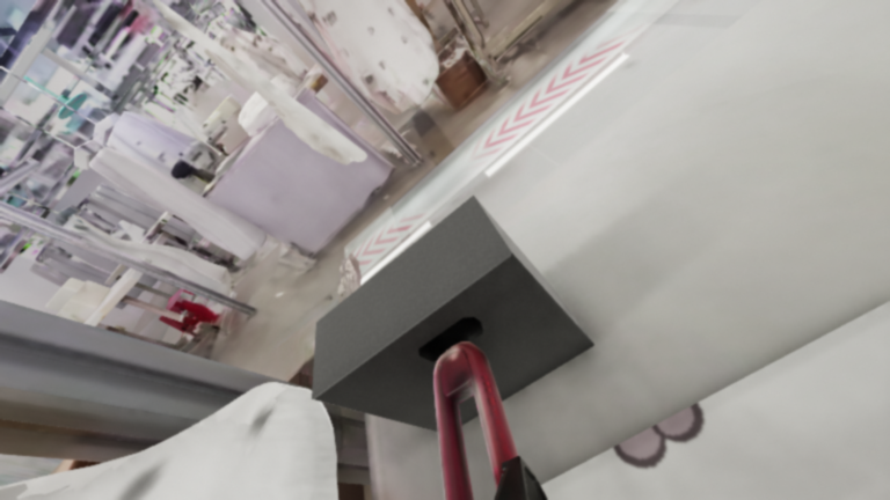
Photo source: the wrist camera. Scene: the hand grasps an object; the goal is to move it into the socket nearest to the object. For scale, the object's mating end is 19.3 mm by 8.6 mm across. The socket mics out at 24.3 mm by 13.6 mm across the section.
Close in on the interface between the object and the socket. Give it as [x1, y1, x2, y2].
[300, 180, 620, 500]
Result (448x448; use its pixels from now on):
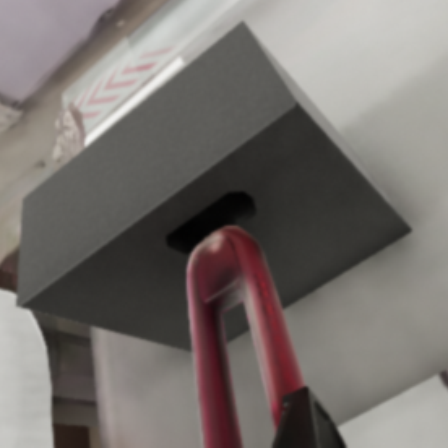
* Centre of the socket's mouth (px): (212, 224)
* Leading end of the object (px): (218, 236)
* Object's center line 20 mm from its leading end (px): (234, 317)
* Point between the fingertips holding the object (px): (250, 426)
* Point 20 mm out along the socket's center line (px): (238, 302)
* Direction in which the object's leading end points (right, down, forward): [-0.13, -0.57, 0.81]
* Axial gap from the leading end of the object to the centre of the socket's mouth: 4 mm
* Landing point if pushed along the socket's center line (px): (214, 223)
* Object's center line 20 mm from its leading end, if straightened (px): (246, 318)

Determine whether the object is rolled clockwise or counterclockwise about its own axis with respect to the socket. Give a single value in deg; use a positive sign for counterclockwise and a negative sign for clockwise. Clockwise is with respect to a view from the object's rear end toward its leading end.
+1.4

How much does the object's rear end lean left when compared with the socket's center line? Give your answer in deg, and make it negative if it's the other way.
+6.5

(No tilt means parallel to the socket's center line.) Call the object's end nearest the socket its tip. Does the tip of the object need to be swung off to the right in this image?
No.

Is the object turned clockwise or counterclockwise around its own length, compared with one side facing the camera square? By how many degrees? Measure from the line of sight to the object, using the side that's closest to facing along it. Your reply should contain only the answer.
31.7° counterclockwise

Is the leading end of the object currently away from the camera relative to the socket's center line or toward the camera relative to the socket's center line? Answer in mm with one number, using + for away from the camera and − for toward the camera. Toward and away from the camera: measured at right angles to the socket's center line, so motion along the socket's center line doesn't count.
0

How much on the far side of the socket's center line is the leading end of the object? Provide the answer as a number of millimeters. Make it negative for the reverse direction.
0
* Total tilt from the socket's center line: 8.6°
